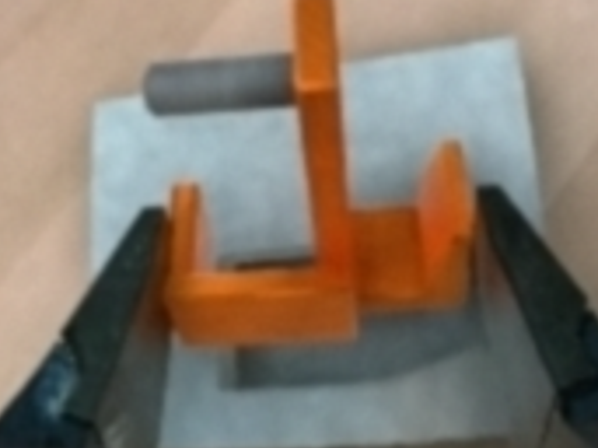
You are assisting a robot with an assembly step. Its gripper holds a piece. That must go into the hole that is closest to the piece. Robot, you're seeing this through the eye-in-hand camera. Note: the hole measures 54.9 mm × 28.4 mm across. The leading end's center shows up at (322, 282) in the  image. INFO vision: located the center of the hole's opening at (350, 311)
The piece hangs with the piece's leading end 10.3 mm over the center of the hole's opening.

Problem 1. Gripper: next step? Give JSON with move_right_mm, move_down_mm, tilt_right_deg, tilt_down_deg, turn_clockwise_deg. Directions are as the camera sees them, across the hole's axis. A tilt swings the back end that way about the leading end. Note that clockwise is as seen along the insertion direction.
{"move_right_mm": 3.0, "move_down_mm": 4.5, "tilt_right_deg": -10, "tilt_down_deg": 22, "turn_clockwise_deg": 2}
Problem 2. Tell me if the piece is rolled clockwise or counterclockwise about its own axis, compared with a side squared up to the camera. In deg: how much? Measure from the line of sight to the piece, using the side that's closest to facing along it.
clockwise, 4 degrees
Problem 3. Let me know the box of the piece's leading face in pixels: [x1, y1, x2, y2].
[181, 217, 463, 347]
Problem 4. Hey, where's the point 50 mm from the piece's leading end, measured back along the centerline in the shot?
(301, 101)
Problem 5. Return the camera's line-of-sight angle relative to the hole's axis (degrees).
14 degrees
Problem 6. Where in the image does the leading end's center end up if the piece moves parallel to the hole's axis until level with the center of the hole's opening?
(334, 289)
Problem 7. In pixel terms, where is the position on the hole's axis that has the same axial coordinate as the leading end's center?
(338, 305)
